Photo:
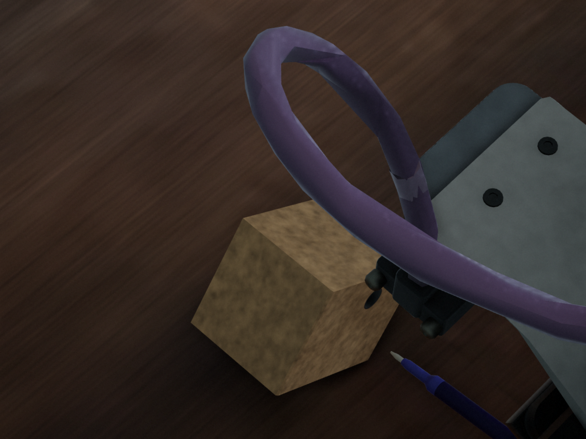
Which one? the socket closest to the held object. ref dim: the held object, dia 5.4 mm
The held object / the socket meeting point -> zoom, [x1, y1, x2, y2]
[320, 249, 510, 439]
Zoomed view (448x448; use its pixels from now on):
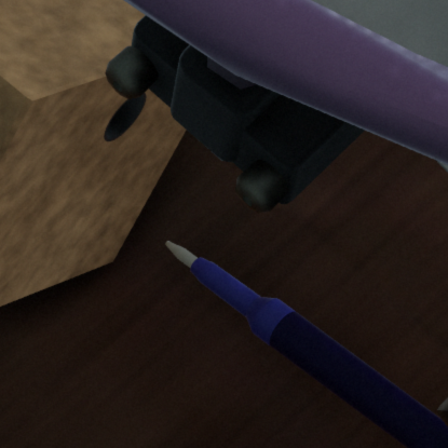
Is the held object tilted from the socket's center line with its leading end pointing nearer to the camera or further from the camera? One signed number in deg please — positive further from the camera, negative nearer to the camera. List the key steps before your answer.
Leading end at (166, 242)
30 mm back along its center line: (344, 374)
If it were straight, that would be at (344, 388)
The difference has a component of 7.6 px nearer to the camera
At about 2.17 px/mm, that's 7.6 / 2.17 = 3.5 mm
Its back end leans asin(3.5 / 30) = 7° that way, so its leading end points further from the camera
Final answer: 7
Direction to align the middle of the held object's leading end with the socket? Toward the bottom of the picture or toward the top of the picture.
Up
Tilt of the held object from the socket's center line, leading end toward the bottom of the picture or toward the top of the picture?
Down
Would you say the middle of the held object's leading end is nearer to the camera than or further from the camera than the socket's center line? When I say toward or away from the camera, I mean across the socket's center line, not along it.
Nearer
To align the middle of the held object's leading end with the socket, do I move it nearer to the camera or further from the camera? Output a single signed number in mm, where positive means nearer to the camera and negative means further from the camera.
-1.6
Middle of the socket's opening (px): (125, 116)
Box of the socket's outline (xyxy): [106, 94, 144, 139]
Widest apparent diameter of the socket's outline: 56 px
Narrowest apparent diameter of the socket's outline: 19 px
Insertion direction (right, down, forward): [-0.72, -0.58, 0.39]
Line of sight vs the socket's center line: 70°
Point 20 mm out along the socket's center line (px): (240, 210)
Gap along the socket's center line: 15.6 mm
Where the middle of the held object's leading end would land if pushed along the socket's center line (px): (77, 169)
